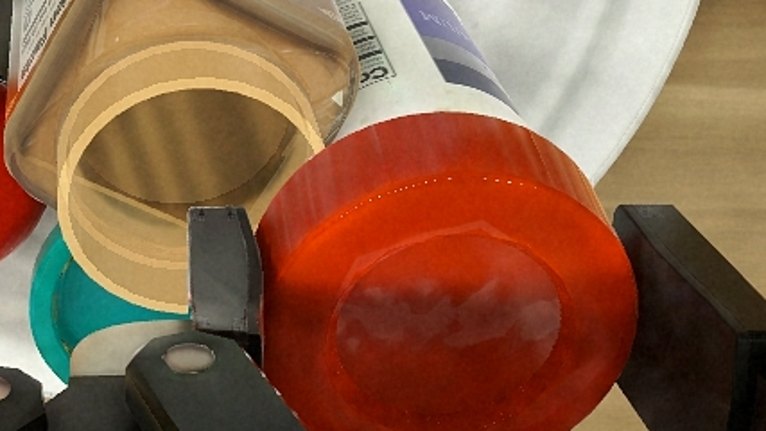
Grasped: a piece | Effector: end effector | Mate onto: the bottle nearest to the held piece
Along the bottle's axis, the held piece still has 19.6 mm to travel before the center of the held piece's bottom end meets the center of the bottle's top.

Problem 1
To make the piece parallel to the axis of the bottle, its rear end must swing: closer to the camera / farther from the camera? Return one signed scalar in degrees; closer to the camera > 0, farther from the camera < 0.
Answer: -1
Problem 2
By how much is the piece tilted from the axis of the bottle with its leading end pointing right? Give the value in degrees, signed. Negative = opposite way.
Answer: +3
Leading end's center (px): [426, 269]
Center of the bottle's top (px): [196, 201]
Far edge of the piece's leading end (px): [460, 403]
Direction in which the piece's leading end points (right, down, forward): [-0.04, -0.49, 0.87]
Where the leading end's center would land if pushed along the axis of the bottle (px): [391, 187]
